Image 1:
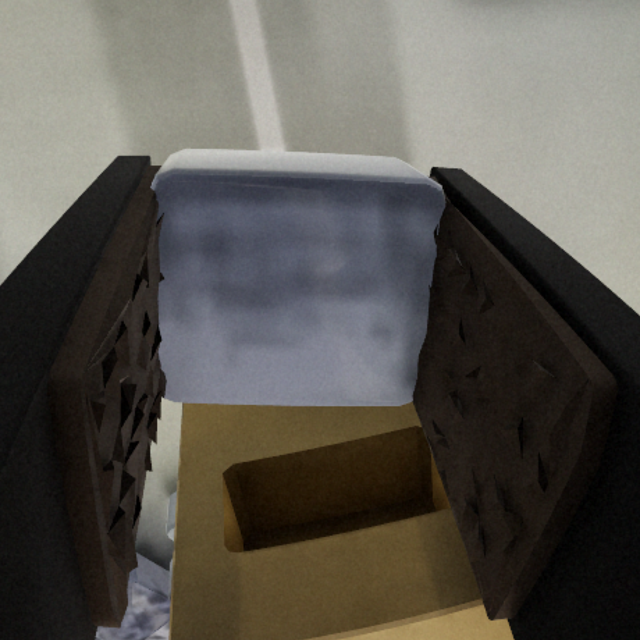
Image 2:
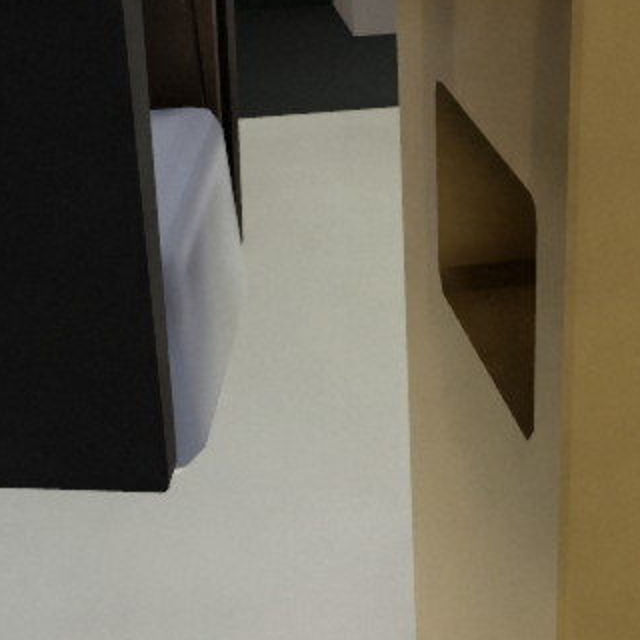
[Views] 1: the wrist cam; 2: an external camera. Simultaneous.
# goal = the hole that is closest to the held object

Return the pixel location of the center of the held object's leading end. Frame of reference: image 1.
[283, 376]

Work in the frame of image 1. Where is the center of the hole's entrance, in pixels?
[335, 486]

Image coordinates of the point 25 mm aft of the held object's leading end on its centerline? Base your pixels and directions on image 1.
[295, 182]

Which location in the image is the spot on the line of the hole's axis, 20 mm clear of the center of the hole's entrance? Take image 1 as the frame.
[316, 376]

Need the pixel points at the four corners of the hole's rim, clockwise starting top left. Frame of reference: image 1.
[222, 466], [426, 423], [465, 504], [224, 554]

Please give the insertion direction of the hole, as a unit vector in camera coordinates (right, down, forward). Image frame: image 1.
[0.20, 0.89, 0.40]

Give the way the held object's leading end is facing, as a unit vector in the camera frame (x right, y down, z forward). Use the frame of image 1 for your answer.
[-0.03, 0.94, 0.34]

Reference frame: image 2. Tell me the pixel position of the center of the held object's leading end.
[214, 278]

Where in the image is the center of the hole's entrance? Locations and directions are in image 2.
[480, 250]

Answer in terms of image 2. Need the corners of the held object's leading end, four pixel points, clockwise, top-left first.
[223, 100], [253, 294], [204, 478], [162, 256]

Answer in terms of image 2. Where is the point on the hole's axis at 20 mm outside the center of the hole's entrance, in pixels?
[236, 274]

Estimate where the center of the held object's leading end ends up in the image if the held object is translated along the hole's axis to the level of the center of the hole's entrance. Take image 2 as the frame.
[493, 250]

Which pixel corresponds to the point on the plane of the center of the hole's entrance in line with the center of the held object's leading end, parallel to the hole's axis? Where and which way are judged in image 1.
[308, 498]

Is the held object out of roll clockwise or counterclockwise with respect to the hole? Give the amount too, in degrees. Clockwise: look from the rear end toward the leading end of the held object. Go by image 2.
clockwise, 2 degrees

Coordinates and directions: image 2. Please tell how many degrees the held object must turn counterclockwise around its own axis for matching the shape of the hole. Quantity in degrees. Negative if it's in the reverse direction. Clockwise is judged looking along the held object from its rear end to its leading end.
2

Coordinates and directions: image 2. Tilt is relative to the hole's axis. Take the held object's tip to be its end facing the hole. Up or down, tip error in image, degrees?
Down 2°

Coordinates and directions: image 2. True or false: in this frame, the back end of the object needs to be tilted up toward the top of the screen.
False

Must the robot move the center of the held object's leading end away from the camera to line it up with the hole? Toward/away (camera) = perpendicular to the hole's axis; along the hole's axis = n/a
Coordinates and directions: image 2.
yes

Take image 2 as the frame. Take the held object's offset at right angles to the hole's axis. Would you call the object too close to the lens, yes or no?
Yes

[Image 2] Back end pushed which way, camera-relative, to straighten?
Toward the camera.

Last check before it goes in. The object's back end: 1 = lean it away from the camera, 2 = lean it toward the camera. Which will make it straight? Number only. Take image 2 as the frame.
2
